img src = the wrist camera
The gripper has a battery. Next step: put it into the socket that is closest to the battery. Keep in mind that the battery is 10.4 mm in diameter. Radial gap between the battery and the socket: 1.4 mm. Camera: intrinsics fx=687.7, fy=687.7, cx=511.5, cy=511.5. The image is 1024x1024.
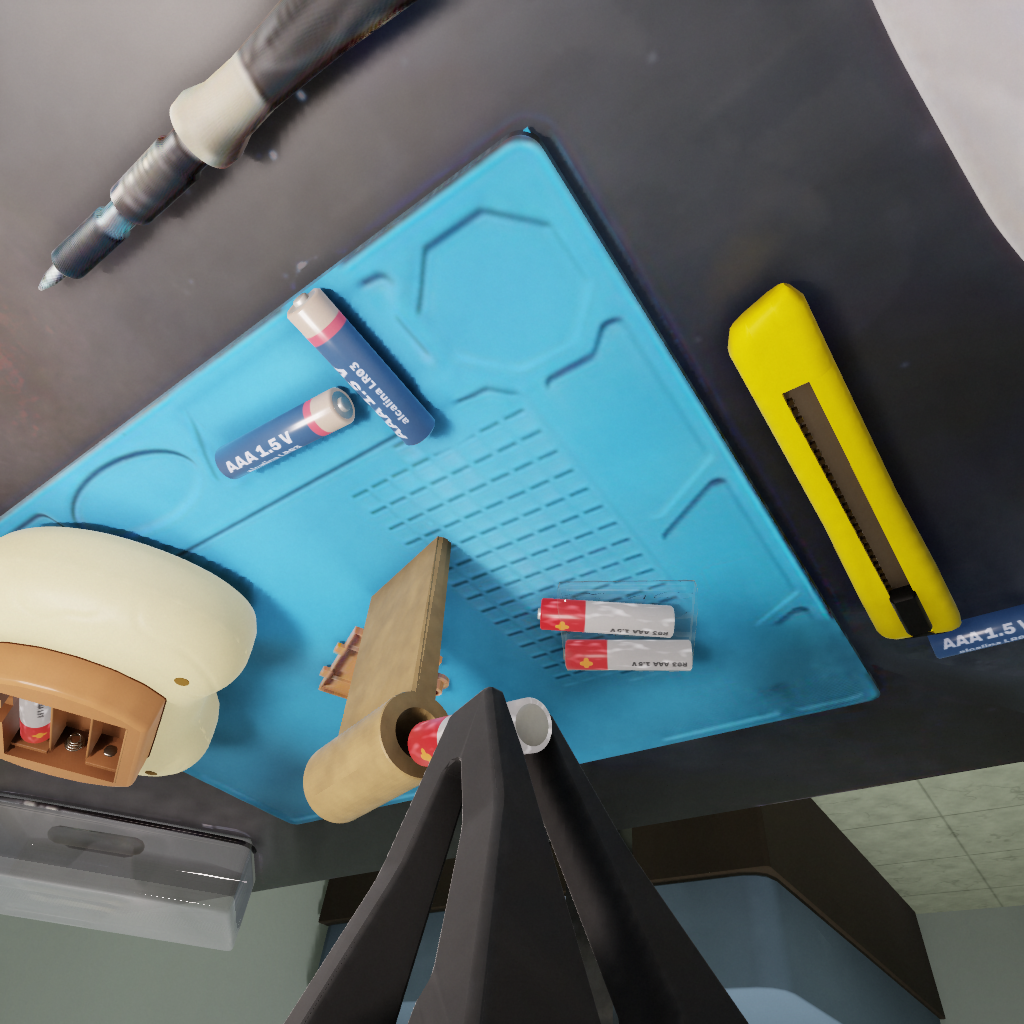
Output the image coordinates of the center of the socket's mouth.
[418, 733]

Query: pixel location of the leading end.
[424, 744]

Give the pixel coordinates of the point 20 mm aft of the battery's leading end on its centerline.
[467, 736]

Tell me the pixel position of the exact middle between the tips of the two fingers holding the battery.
[500, 713]

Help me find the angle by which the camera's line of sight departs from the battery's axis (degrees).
29

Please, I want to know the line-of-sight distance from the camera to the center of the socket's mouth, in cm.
18.0 cm

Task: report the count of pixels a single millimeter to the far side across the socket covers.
3.4

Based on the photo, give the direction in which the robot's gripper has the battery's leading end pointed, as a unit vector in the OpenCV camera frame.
[-0.57, 0.34, 0.75]

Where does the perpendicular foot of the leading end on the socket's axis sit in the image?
[425, 728]

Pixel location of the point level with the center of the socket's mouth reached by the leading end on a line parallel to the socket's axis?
[416, 748]

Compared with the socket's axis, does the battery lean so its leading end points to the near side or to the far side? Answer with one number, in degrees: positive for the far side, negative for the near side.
10

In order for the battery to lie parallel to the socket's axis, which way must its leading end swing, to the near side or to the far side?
near side

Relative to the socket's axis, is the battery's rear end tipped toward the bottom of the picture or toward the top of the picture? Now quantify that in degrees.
9 degrees down

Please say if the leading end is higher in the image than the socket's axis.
no

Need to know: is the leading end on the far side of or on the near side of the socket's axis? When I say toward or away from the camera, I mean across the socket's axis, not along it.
near side

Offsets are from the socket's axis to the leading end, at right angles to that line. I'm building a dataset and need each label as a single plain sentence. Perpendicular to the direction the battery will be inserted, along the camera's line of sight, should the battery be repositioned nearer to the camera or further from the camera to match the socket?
It should be repositioned further from the camera.

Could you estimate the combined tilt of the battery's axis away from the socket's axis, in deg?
14
